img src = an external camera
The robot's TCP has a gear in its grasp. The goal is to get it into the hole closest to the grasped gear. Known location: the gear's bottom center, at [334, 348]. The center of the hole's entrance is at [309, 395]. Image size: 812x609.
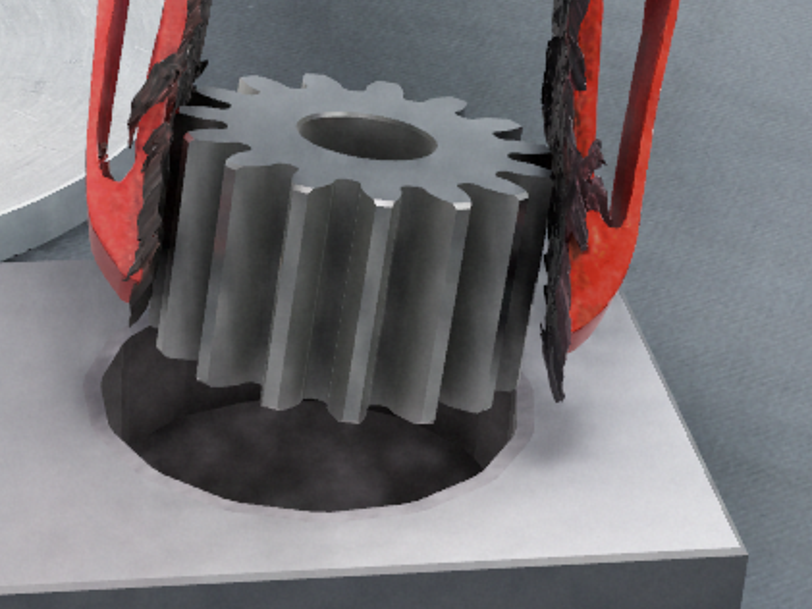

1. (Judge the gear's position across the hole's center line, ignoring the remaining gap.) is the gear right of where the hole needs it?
yes
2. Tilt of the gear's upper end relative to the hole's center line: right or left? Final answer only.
Right
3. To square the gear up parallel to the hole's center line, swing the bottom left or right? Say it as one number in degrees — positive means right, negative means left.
5
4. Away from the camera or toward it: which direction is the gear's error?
Away from the camera.
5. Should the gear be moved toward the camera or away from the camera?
toward the camera
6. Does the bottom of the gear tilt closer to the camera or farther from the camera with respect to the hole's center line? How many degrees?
Closer, 9°
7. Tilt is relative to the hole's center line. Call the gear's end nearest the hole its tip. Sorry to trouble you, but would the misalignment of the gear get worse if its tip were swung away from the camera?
No
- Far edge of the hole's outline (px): [316, 291]
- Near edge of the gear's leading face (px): [332, 422]
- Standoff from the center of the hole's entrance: 4.4 mm
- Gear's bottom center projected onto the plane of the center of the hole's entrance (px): [331, 381]
